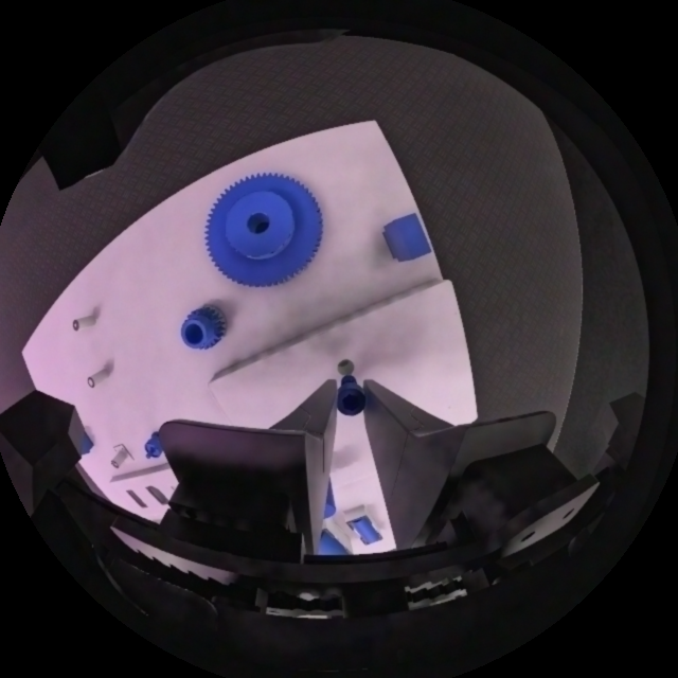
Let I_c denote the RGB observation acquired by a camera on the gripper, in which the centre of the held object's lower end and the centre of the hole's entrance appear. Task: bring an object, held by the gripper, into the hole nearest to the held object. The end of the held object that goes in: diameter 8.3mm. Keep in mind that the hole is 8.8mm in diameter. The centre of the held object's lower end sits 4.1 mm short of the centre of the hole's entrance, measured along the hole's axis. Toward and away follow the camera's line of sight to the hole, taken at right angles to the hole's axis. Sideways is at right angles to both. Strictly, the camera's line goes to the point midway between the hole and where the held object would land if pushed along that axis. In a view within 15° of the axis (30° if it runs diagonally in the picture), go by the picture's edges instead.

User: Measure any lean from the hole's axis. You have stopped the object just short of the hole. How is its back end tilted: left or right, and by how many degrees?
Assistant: Left, 6.1°

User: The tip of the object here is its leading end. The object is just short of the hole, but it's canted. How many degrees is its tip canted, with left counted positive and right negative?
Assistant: -6.1°

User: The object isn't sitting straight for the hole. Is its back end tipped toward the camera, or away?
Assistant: Toward

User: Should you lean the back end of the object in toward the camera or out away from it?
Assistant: away

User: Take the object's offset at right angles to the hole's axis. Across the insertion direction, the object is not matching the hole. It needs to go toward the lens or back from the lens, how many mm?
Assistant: Toward the lens, 7 mm.

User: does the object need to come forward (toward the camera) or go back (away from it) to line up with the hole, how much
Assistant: forward, 7 mm

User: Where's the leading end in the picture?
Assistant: [348, 382]

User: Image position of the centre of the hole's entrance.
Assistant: [345, 367]

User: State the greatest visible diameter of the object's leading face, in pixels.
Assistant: 16 px

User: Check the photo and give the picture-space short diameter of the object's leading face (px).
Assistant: 15 px

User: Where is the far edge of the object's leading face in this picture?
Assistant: [351, 389]

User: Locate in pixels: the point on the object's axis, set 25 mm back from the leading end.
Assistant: [349, 400]

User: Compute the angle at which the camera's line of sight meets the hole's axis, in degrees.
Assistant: 22.5 degrees

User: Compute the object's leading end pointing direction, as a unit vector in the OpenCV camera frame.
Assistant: [0.01, -0.15, 0.99]

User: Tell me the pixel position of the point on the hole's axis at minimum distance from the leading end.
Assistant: [347, 370]

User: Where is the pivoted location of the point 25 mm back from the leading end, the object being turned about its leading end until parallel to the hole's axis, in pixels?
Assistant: [358, 404]

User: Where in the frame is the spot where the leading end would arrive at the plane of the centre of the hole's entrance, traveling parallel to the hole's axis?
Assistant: [347, 379]

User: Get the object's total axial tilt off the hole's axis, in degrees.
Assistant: 10.4 degrees
